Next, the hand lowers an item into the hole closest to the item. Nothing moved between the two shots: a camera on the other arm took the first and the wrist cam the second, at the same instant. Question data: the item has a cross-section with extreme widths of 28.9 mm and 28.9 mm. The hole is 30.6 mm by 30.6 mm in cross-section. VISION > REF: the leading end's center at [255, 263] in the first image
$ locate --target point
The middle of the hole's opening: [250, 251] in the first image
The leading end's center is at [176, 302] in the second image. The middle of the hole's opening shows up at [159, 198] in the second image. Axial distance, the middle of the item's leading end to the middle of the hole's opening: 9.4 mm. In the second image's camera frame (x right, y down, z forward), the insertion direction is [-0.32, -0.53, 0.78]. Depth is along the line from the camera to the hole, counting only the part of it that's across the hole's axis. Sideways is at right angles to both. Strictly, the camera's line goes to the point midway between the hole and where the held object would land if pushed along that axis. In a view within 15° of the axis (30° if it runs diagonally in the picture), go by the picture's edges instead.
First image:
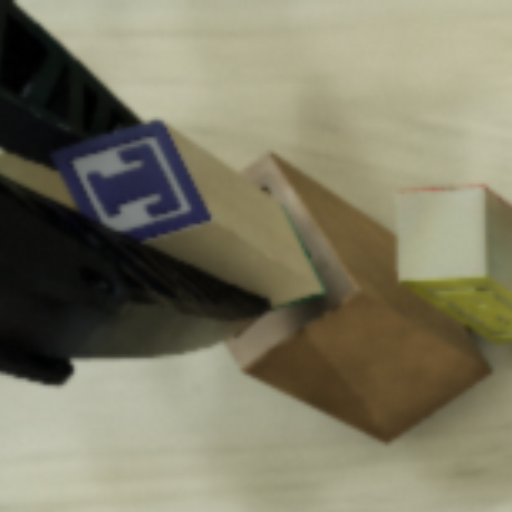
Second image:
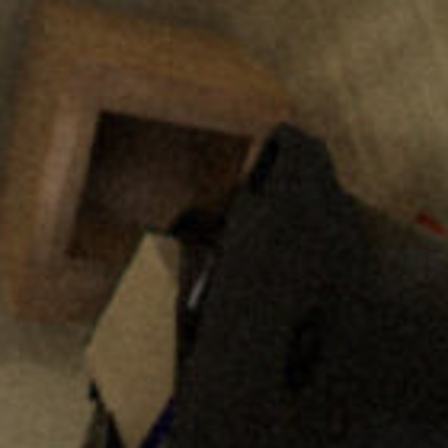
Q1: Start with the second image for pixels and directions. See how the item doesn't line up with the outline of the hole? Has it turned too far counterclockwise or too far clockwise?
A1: clockwise
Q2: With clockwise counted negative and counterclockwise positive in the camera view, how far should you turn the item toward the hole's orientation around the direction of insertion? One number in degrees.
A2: +10°
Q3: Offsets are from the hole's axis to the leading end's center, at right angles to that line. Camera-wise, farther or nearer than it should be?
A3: Farther
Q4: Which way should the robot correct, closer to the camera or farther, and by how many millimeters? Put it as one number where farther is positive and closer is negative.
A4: -17.0 mm
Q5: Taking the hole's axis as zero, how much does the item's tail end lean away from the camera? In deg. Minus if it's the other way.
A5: 9
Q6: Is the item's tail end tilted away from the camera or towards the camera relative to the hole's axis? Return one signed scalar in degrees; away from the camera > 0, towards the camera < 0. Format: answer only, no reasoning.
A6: 9
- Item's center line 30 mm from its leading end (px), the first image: [130, 184]
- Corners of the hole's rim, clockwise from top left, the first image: [185, 239], [265, 184], [316, 264], [235, 318]
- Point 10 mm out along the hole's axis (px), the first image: [207, 226]
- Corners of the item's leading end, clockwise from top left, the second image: [144, 229], [269, 256], [203, 362], [81, 348]
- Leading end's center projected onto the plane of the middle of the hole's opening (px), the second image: [164, 276]
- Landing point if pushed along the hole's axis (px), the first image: [294, 286]
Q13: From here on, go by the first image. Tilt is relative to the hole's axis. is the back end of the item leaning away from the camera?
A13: no
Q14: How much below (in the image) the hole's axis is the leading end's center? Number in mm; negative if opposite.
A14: 2.4
